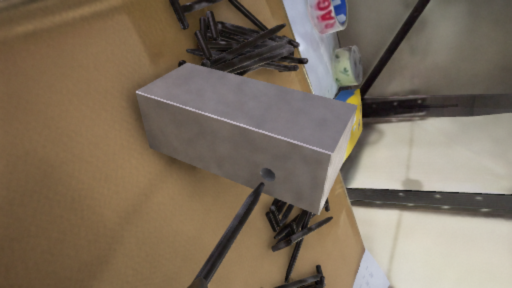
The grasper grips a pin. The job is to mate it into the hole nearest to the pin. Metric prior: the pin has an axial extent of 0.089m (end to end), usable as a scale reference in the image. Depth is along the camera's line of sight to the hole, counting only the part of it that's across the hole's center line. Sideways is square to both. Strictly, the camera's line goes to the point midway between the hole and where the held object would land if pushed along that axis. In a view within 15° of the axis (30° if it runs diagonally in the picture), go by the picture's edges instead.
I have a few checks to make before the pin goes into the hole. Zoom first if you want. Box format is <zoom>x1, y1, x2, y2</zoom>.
<zoom>210, 150, 310, 250</zoom>
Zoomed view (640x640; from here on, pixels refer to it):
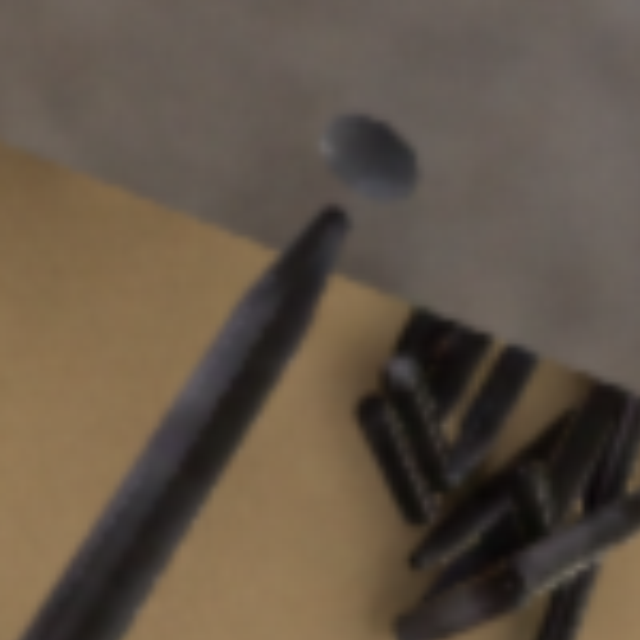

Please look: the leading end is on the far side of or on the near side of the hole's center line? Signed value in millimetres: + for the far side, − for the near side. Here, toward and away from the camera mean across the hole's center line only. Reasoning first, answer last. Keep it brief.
Leading end at (340, 211), hole at (370, 158)
Gap along the axis ≈ 1.3 mm
Pushed straight in, it lands at (349, 198)
Its miss has a component of 44.7 px to the far side
Scale that way ≈ 10.34 px/mm
Offset = 44.7 / 10.34 = 4.3 mm
Answer: 4.3

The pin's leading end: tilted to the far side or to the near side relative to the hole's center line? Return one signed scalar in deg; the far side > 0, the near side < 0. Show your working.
If it were straight, the pin would be seen about 50° from end-on
It's seen about 61° from end-on
Its rear end leans 61 - 50 = 11° to the far side, so its leading end points to the near side
Answer: -11
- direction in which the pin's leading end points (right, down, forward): [0.48, -0.67, 0.57]
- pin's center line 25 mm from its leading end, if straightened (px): (136, 496)
